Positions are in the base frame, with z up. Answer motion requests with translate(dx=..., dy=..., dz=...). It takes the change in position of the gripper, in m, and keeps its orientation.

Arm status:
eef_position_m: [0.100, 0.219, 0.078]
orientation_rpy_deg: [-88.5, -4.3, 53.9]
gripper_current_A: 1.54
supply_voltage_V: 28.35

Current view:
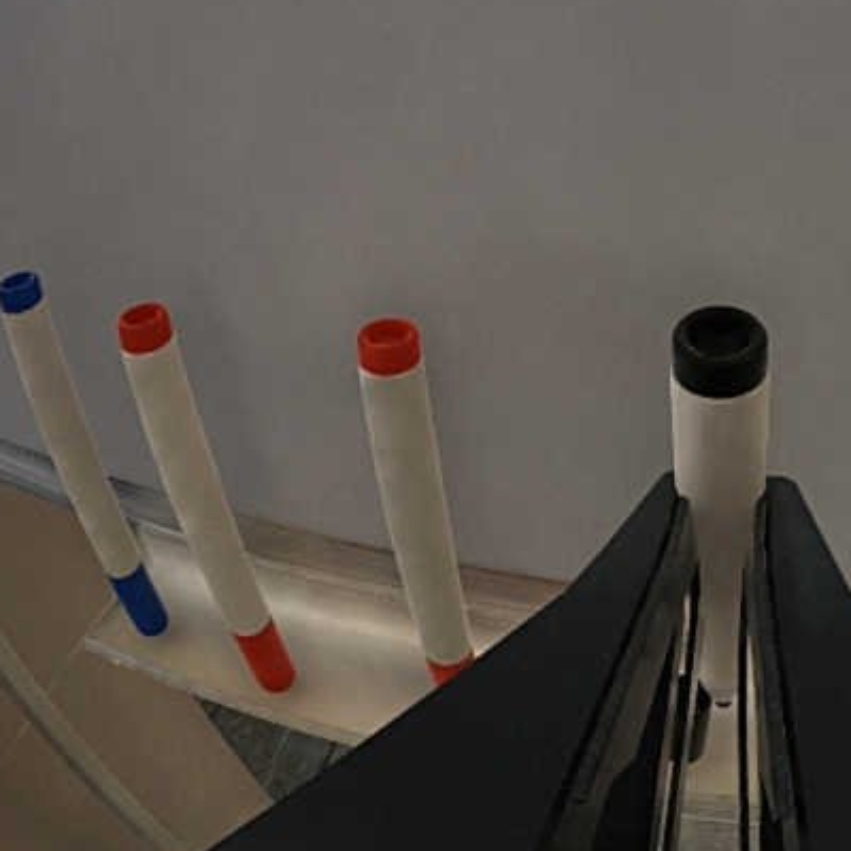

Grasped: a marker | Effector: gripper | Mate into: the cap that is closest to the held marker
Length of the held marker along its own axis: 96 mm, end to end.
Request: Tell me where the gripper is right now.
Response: [0.100, 0.219, 0.078]
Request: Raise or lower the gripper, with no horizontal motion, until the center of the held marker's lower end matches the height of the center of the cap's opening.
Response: translate(dx=0.000, dy=0.000, dz=-0.003)
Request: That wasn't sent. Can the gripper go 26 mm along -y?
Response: translate(dx=0.000, dy=-0.026, dz=0.000)
